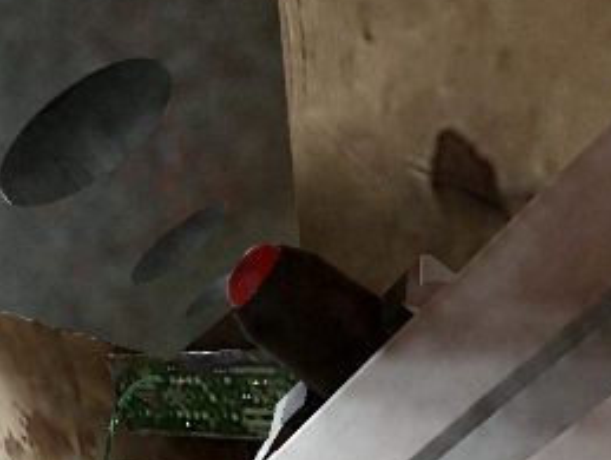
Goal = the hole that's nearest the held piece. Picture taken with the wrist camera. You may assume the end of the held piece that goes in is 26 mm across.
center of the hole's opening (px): (180, 244)
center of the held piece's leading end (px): (237, 262)
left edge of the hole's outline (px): (132, 283)
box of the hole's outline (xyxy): [130, 202, 228, 284]
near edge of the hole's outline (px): (168, 231)
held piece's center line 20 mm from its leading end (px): (304, 312)
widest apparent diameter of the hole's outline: 124 px
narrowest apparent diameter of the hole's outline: 32 px
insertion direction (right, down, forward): [-0.63, -0.76, 0.14]
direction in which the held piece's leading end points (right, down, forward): [-0.80, -0.58, -0.17]
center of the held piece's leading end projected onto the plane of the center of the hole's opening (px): (202, 220)
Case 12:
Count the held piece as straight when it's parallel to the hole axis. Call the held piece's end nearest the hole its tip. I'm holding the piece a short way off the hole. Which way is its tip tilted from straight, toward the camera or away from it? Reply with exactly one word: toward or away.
toward
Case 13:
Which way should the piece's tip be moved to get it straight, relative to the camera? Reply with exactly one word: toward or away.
away
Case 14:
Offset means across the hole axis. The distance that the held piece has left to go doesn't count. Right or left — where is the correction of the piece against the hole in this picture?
Left
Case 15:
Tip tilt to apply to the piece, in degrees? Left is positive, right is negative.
-14.3°
